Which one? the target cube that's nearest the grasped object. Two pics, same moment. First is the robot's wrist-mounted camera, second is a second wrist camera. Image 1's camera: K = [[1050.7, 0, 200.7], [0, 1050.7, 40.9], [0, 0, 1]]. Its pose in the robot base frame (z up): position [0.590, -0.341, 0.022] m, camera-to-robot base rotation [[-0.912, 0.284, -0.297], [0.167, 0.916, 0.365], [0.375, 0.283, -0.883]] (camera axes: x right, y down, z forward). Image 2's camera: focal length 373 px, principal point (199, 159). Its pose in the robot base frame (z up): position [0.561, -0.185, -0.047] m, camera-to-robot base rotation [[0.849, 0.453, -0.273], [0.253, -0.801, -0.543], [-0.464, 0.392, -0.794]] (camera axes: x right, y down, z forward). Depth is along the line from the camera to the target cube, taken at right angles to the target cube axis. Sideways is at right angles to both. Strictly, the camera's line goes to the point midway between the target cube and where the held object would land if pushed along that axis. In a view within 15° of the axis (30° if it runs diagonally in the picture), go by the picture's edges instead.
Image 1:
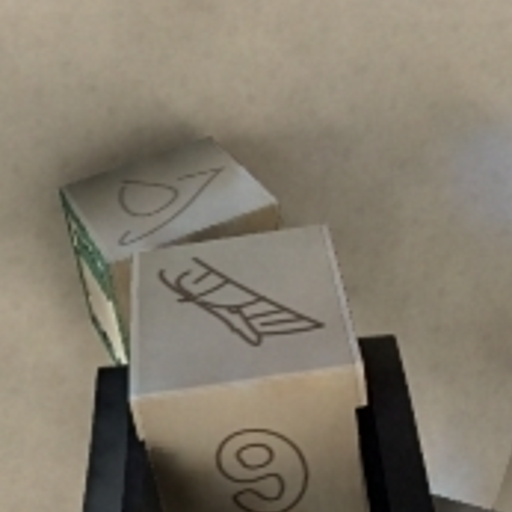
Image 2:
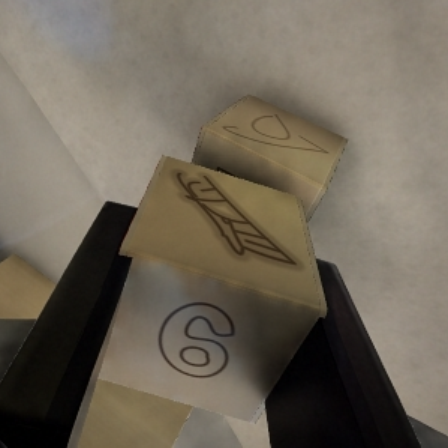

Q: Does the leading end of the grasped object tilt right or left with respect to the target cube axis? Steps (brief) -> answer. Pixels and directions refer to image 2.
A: Leading end at (211, 229)
20 mm back along its center line: (201, 299)
If it were straight, that would be at (162, 289)
The difference has a component of 36.8 px right
At about 5.73 px/mm, that's 36.8 / 5.73 = 6.4 mm
Its tail end leans asin(6.4 / 20) = 19° that way, so its leading end points left
Final answer: Left
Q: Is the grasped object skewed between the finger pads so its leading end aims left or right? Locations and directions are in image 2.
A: Right
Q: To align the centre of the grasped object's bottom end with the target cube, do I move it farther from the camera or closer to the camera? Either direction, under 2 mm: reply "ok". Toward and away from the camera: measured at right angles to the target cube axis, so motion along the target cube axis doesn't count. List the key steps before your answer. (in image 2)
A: Image 2: leading end at (211, 229), target cube at (239, 207)
Image 1: leading end at (242, 311), target cube at (210, 308)
Let g be the gap along the axis, d the offset away from image 2's camera, and s the offset to the right in image 2
s ≈ -2.0 mm
In image 2 it looks 7.8 mm out along the axis: 0.62 g + 0.78 d + 0.01 s = 7.8
In image 1 it looks 3.3 mm out along the axis: 0.62 g - 0.65 d - 0.43 s = 3.3
Solving: g = 7.9 mm, d = 3.8 mm
Final answer: Closer
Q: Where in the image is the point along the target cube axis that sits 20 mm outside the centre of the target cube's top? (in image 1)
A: (262, 378)
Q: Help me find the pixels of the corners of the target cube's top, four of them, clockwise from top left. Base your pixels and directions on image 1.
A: (106, 263), (279, 199), (303, 348), (142, 416)
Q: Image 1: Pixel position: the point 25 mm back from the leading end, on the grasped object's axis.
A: (257, 437)
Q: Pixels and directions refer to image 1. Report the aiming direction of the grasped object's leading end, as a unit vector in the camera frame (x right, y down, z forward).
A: [-0.05, -0.45, 0.89]
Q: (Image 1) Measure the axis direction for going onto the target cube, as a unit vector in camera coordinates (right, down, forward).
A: [-0.38, -0.28, 0.88]
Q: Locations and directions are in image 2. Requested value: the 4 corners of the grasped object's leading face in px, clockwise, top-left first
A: (163, 153), (300, 195), (251, 293), (134, 258)
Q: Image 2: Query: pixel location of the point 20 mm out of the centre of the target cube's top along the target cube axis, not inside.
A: (199, 259)
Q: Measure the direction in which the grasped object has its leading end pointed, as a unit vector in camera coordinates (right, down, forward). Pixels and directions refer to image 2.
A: [0.11, -0.45, 0.89]
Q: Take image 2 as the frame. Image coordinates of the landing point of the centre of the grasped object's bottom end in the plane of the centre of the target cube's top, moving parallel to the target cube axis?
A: (225, 211)
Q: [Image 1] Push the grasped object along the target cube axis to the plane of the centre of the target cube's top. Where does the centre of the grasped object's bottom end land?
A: (222, 286)
